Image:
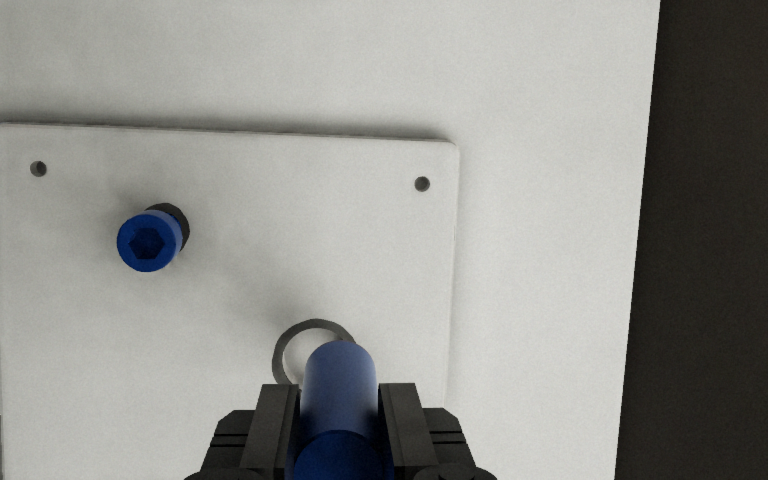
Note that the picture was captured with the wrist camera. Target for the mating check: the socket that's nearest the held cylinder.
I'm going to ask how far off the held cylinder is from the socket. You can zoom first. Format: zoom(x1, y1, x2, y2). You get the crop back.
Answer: zoom(240, 230, 480, 470)
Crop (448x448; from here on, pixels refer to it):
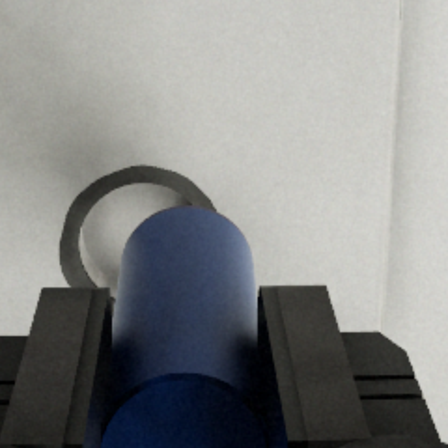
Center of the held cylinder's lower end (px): x=187, y=267
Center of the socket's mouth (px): x=143, y=245
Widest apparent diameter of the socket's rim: 130 px
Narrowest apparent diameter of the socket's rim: 123 px
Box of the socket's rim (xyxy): [78, 183, 208, 307]
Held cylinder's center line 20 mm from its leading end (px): x=185, y=332
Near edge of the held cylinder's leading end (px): x=189, y=203
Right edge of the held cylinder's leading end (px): x=253, y=269
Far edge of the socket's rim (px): x=141, y=307
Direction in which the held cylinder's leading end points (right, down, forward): [-0.04, -0.20, 0.98]
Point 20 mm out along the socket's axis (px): x=139, y=297
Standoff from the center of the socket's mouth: 16.2 mm
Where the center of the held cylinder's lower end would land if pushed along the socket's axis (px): x=187, y=227
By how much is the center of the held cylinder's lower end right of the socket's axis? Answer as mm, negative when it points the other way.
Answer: 5.6
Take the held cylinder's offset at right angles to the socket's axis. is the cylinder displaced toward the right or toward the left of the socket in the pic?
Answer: toward the right
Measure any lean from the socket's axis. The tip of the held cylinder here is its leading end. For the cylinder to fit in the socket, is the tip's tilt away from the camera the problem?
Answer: No
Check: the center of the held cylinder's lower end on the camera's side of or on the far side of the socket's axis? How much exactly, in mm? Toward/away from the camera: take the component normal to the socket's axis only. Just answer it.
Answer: 2.7 mm to the camera's side
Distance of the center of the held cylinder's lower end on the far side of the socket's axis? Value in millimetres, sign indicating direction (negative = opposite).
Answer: -2.7
